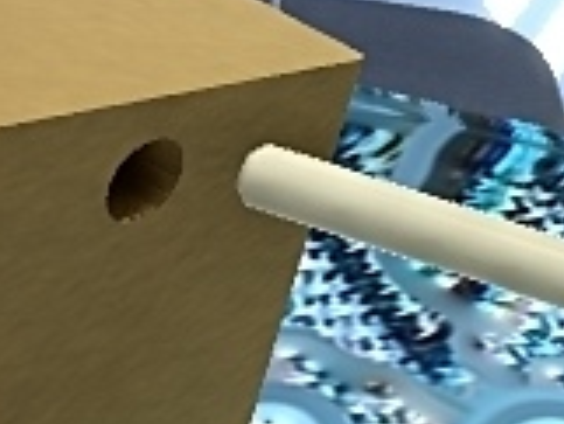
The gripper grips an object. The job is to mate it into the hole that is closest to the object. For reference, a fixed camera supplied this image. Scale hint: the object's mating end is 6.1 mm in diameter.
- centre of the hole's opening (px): (145, 180)
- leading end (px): (248, 171)
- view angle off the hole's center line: 56°
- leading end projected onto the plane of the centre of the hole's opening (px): (191, 140)
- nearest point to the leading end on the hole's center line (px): (204, 213)
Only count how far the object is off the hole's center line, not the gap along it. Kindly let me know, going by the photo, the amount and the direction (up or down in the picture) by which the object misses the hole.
Up, 5.0 mm
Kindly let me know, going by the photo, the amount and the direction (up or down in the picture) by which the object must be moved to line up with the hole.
Down, 5.0 mm
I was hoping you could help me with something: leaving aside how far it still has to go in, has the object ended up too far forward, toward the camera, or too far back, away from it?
back
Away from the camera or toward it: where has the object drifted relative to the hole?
Away from it
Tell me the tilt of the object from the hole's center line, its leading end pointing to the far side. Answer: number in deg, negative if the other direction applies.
-11
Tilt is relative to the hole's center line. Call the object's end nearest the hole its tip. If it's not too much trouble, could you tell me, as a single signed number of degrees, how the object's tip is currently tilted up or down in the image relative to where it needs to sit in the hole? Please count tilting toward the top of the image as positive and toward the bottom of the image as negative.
-11°
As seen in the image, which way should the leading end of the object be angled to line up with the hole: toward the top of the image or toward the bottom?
top
